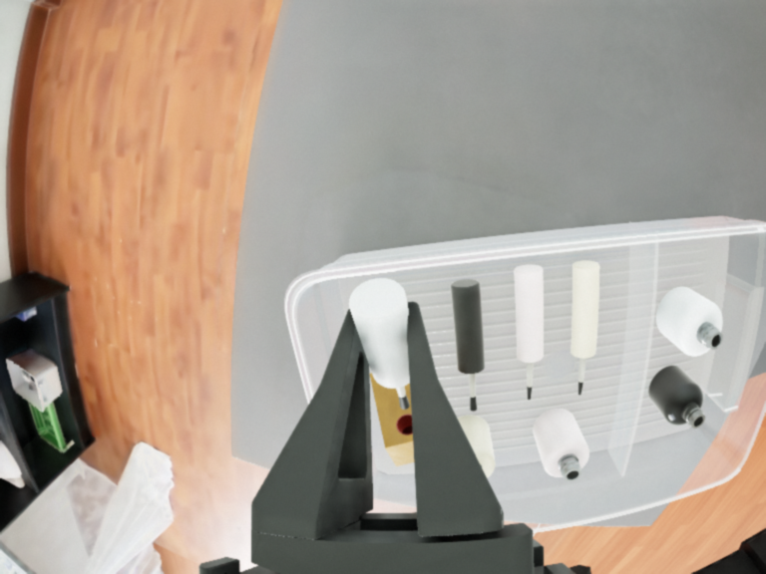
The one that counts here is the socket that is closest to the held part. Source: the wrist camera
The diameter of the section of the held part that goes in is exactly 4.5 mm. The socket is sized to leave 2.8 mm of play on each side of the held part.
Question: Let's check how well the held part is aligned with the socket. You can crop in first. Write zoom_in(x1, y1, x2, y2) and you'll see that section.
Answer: zoom_in(360, 360, 460, 460)
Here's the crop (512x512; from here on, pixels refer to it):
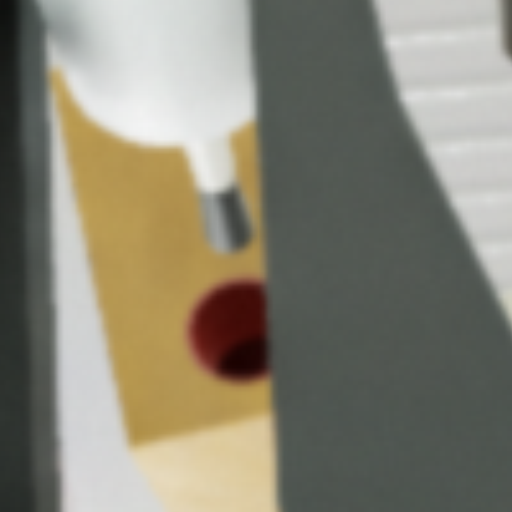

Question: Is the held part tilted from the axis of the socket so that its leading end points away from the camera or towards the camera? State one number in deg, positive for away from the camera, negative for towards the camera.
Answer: -5

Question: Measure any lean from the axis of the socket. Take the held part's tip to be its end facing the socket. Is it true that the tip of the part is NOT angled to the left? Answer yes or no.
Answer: no

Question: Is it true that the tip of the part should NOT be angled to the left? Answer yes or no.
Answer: yes

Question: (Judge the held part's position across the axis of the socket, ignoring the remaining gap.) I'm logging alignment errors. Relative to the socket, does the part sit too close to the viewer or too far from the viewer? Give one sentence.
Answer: It sits too far from the viewer.

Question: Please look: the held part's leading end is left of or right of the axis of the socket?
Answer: right

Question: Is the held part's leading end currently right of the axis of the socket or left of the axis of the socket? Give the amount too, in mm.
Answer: 2 mm right
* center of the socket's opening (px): (243, 329)
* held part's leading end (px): (230, 232)
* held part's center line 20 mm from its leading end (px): (199, 118)
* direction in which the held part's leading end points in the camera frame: [0.17, 0.71, 0.68]
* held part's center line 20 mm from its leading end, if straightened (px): (198, 136)
